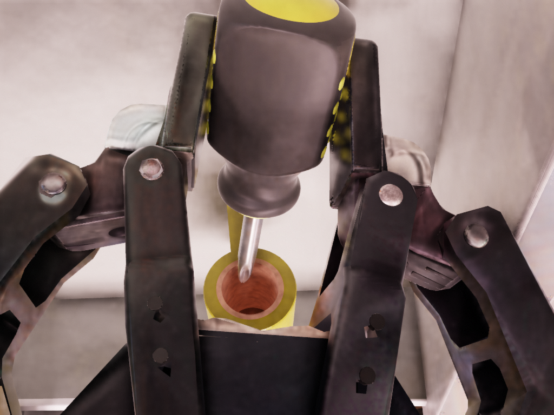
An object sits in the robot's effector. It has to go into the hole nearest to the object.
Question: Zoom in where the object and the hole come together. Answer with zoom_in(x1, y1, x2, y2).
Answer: zoom_in(90, 110, 350, 370)
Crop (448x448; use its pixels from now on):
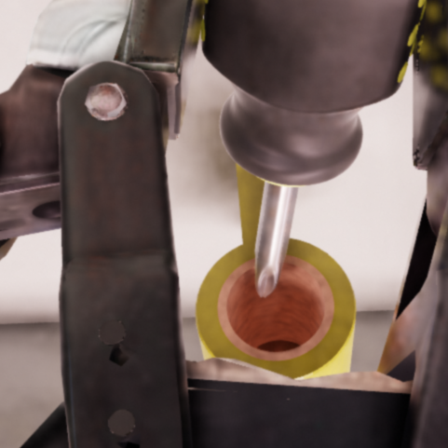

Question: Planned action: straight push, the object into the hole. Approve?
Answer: Not yet. Tilt the object's tail end 9° left and 12° closer to the camera, pivoting on its leading end. Move the object 2.4 mm right and 2.3 mm closer to the camera. Then push it straight in.

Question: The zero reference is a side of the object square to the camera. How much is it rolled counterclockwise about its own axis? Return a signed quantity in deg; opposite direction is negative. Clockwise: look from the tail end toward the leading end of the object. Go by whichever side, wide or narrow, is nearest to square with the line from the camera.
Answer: 8
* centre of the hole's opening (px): (275, 305)
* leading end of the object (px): (262, 295)
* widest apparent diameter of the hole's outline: 98 px
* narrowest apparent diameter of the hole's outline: 89 px
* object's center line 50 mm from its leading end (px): (296, 102)
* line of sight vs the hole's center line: 26°

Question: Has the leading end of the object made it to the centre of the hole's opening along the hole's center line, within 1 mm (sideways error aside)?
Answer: yes
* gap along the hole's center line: 0.5 mm
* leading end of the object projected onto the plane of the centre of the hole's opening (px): (263, 296)
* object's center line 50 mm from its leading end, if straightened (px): (252, 151)
